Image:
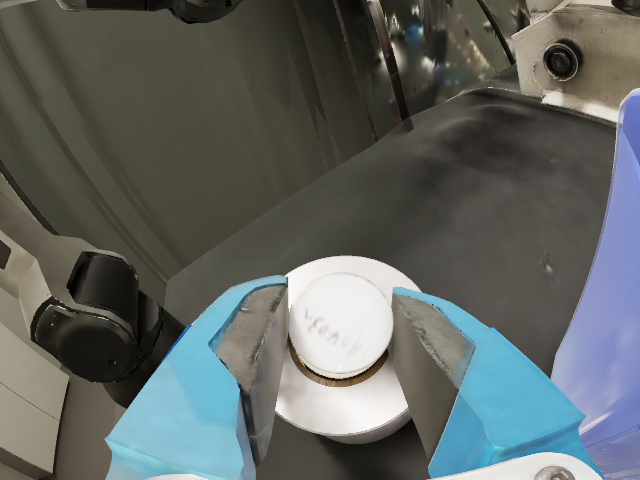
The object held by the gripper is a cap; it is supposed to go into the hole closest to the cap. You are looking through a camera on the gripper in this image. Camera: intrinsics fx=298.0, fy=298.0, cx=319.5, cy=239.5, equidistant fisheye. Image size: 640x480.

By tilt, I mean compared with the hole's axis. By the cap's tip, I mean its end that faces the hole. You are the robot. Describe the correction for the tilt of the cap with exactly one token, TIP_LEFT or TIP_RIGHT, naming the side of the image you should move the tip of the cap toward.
TIP_RIGHT
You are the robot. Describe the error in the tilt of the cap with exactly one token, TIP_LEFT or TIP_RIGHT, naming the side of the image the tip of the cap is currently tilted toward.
TIP_LEFT
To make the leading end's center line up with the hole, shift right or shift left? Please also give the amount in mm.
0.3 mm left
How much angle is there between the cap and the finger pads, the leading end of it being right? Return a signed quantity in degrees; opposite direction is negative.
0
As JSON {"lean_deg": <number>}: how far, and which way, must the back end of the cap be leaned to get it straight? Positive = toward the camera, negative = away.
{"lean_deg": -12}
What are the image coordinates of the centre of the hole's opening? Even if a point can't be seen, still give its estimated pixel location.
(339, 336)
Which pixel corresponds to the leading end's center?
(339, 331)
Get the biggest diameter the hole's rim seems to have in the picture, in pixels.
92
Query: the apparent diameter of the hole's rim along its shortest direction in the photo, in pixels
84
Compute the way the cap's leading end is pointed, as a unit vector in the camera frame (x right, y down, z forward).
[0.04, 0.46, 0.88]
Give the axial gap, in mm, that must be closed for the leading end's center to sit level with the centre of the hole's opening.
4.9 mm
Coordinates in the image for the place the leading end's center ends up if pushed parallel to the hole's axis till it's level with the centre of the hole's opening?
(340, 335)
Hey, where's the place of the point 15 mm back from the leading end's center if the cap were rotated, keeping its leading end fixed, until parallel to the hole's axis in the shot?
(336, 318)
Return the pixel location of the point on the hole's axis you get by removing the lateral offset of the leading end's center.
(338, 332)
